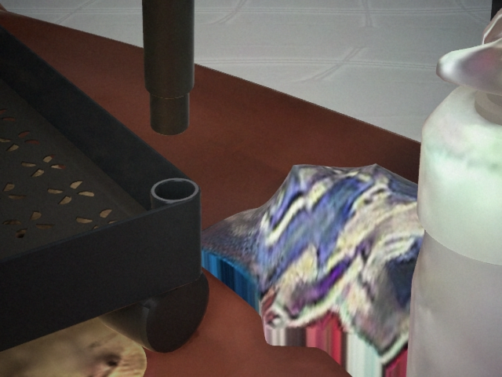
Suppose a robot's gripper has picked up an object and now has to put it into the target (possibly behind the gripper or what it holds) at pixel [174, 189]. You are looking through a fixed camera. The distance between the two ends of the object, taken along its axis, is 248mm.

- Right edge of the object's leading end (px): (189, 124)
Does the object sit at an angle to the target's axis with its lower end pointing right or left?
Left
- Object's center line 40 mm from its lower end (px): (168, 26)
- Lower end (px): (169, 124)
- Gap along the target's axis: 26.2 mm
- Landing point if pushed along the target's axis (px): (173, 190)
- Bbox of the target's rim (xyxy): [155, 180, 194, 199]
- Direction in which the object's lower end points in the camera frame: [-0.04, 0.76, 0.65]
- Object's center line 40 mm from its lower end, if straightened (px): (162, 16)
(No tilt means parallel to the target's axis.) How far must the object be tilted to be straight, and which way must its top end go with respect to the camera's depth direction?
11 degrees, top end away from the camera
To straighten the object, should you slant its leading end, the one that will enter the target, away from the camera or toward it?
toward
